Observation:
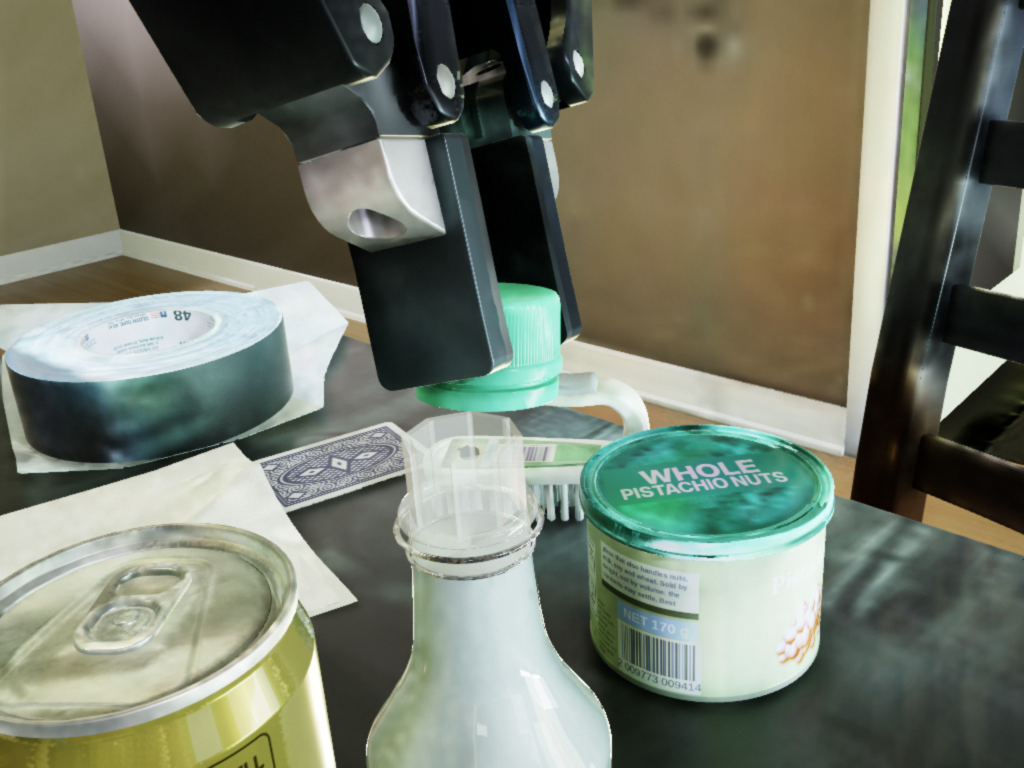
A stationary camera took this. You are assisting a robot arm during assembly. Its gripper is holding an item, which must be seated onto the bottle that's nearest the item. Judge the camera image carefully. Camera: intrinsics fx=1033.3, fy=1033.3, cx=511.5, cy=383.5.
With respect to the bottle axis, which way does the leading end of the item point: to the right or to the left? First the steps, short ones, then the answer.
Leading end at (487, 394)
10 mm back along its center line: (486, 338)
If it were straight, that would be at (482, 340)
The difference has a component of 4.3 px to the right
At about 5.79 px/mm, that's 4.3 / 5.79 = 0.7 mm
Its upper end leans asin(0.7 / 10) = 4° that way, so its leading end points to the left
So: left

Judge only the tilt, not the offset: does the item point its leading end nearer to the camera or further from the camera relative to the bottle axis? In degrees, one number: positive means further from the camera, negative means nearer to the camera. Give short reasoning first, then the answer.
Leading end at (487, 394)
10 mm back along its center line: (486, 338)
If it were straight, that would be at (482, 340)
The difference has a component of 3.1 px further from the camera
At about 1.97 px/mm, that's 3.1 / 1.97 = 1.6 mm
Its upper end leans asin(1.6 / 10) = 9° that way, so its leading end points nearer to the camera
So: -9

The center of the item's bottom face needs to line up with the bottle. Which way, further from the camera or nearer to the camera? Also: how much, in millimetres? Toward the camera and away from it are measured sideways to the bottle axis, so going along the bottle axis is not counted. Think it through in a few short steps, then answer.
Leading end at (487, 394), bottle at (461, 435)
Gap along the axis ≈ 4.9 mm
Pushed straight on, it lands at (489, 419)
Its miss has a component of 13.7 px further from the camera
Scale that way ≈ 2.39 px/mm
Offset = 13.7 / 2.39 = 5.7 mm
So: nearer, 5.7 mm
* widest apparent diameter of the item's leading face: 142 px
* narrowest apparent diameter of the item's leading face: 34 px
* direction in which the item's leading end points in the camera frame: [0.00, 0.97, 0.23]
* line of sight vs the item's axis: 76°
